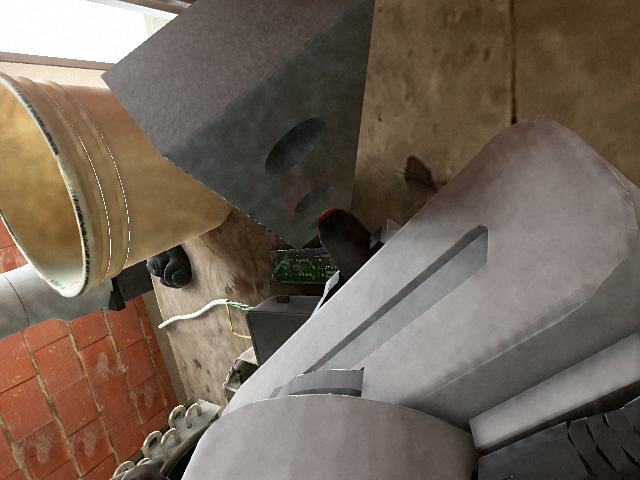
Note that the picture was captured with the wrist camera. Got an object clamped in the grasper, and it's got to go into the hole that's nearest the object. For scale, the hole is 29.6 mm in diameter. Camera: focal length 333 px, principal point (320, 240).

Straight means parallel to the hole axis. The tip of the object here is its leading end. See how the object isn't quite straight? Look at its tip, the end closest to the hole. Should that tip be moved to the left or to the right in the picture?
Left

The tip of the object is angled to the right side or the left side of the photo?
It is angled to the right side.

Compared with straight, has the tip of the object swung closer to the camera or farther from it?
farther

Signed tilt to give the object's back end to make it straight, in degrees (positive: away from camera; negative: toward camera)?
+14°

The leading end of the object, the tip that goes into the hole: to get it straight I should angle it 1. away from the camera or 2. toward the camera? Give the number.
2
